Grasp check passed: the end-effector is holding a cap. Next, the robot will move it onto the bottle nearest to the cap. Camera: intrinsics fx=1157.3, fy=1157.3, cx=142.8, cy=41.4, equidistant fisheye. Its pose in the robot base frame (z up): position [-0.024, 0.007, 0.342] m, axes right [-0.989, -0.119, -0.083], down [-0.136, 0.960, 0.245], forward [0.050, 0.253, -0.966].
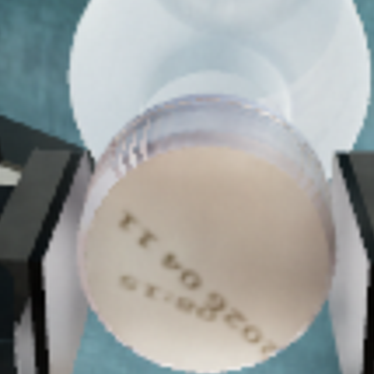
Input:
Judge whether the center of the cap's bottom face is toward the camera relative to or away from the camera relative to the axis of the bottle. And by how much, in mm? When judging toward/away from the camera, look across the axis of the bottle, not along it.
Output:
Toward, 0.6 mm
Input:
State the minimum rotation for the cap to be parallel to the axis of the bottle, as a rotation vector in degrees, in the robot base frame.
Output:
[-4, 1, 0]
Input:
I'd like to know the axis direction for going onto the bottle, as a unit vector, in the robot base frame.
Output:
[0.00, 0.00, -1.00]
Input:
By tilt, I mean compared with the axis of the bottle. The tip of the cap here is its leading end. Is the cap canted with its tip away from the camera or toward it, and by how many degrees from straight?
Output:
Tip away from the camera, 4°
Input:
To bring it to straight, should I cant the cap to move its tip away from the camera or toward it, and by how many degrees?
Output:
Tip toward the camera, 4°
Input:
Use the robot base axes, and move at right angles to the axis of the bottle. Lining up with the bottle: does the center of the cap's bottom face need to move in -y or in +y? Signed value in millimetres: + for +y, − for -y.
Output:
+0.6
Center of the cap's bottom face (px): (209, 211)
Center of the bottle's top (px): (212, 147)
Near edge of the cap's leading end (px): (218, 93)
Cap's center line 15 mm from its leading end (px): (208, 251)
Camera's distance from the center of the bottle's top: 18.2 cm
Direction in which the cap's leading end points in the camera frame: [0.06, -0.18, 0.98]
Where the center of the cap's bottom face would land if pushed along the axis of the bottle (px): (214, 144)
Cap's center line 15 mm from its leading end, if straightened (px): (205, 258)
